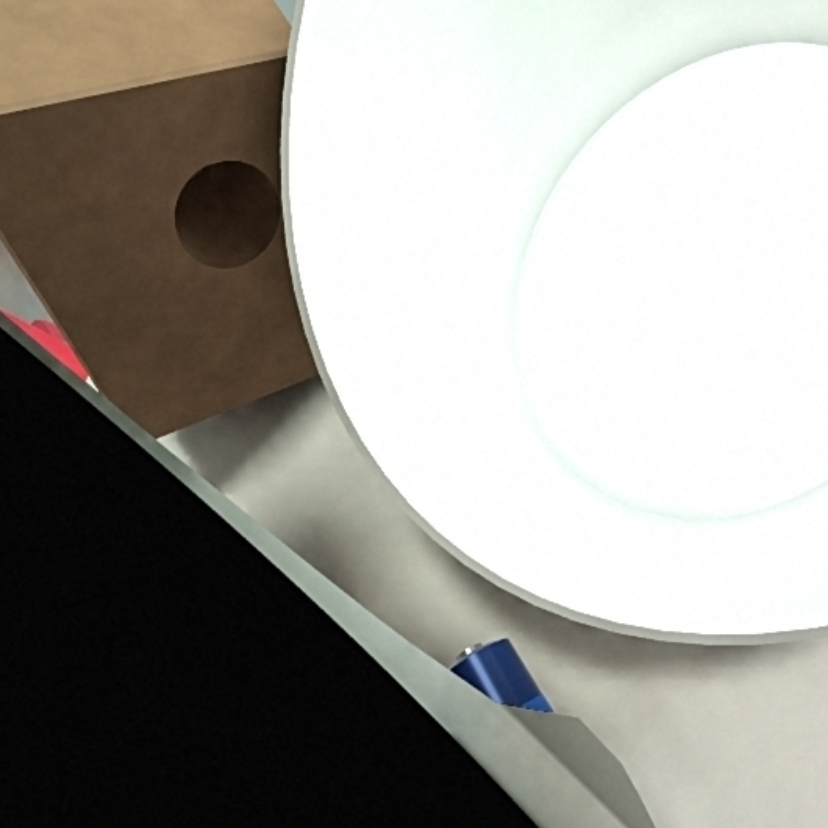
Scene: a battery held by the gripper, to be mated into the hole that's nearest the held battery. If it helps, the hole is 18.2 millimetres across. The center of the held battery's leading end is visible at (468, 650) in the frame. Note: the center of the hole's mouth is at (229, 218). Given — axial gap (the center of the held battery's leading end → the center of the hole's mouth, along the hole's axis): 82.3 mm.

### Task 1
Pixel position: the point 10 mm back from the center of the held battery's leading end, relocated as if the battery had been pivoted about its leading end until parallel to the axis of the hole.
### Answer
(499, 698)
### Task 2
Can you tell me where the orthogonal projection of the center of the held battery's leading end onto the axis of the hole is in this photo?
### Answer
(497, 628)
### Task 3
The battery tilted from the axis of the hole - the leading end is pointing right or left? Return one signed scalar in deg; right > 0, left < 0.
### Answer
1
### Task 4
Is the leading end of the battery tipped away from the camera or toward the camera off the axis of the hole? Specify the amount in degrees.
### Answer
away, 5°
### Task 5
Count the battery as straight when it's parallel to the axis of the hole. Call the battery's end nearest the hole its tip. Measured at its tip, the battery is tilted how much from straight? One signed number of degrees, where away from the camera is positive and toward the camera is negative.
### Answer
+5°
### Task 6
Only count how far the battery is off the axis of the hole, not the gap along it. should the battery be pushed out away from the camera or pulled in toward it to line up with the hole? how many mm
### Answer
pulled in toward the camera, 6.2 mm
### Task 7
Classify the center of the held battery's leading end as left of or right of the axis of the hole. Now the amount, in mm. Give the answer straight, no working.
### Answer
left, 6.1 mm
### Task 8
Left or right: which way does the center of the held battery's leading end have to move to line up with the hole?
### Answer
right
